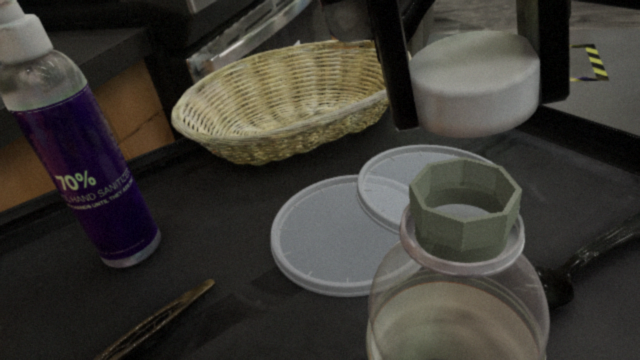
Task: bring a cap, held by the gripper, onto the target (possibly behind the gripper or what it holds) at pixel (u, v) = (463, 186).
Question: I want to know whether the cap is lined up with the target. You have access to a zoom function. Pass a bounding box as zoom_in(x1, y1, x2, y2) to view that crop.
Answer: zoom_in(330, 0, 580, 250)
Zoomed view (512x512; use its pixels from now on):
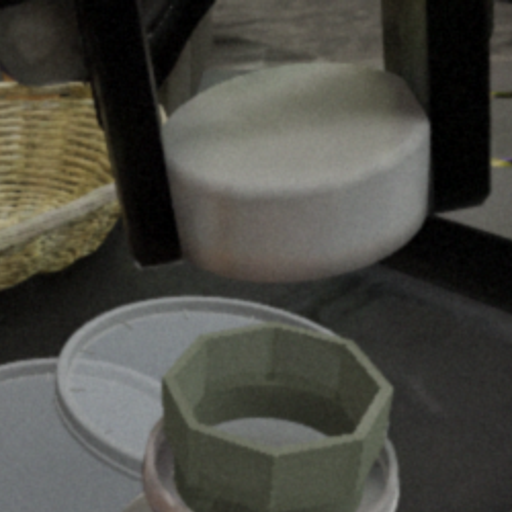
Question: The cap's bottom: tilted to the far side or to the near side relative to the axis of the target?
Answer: Far side
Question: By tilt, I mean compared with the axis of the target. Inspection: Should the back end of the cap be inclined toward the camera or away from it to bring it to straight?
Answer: The back end should be inclined 6° away from the camera.
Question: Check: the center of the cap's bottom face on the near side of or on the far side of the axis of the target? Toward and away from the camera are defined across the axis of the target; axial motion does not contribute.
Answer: Far side
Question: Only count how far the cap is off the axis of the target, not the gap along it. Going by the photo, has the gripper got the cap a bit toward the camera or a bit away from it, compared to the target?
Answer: A bit away from the camera, 20 mm.
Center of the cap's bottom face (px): [291, 209]
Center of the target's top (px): [274, 381]
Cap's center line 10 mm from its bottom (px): [287, 145]
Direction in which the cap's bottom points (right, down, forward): [0.26, 0.73, 0.63]
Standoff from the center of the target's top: 15 mm
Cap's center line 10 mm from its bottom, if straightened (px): [296, 141]
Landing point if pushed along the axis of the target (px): [284, 301]
